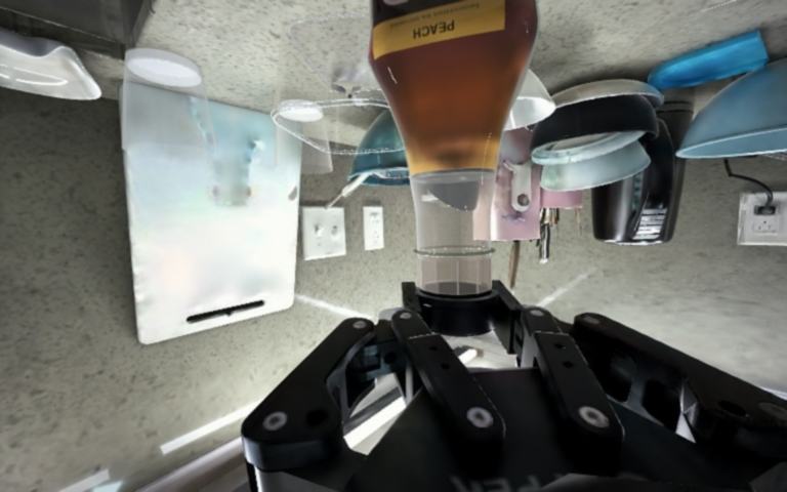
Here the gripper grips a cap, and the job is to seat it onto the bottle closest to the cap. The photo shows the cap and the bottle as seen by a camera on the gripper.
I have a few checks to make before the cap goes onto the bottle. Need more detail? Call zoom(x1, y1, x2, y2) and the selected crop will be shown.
zoom(390, 240, 520, 370)
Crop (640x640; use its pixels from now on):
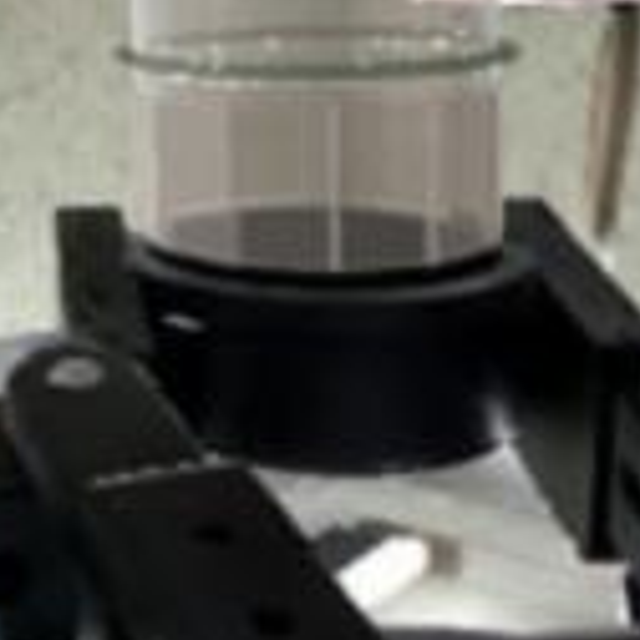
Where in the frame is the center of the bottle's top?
(316, 225)
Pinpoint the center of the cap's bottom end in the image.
(320, 245)
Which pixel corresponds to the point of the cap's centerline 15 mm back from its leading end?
(321, 387)
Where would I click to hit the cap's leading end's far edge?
(319, 203)
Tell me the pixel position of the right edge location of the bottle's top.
(503, 228)
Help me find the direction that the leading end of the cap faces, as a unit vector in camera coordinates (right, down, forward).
[-0.02, -1.00, -0.09]
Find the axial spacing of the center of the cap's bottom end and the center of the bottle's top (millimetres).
3.1 mm
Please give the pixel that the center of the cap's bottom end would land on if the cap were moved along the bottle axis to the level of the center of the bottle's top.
(320, 215)
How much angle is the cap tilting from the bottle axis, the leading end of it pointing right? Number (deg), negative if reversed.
0
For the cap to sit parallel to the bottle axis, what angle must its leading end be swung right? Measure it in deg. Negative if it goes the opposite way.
0
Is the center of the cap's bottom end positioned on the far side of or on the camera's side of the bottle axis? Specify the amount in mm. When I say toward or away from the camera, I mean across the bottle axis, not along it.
Unclear from this view: somewhere between 3.0 mm to the camera's side and 7.0 mm to the far side. I'd look again from closer, or from another side.
